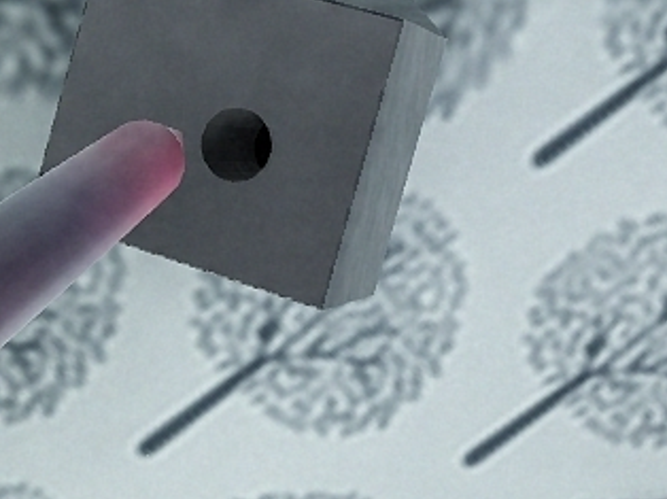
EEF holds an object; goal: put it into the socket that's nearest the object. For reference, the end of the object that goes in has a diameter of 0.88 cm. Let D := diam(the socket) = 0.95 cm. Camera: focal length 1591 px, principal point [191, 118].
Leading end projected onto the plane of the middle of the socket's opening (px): [234, 142]
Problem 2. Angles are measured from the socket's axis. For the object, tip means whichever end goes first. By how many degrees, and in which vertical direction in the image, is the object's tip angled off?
10° up
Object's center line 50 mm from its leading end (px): [55, 229]
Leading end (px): [174, 137]
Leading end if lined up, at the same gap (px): [175, 140]
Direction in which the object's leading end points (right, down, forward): [0.19, -0.14, 0.97]
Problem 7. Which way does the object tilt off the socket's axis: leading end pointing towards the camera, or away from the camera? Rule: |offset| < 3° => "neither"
Away
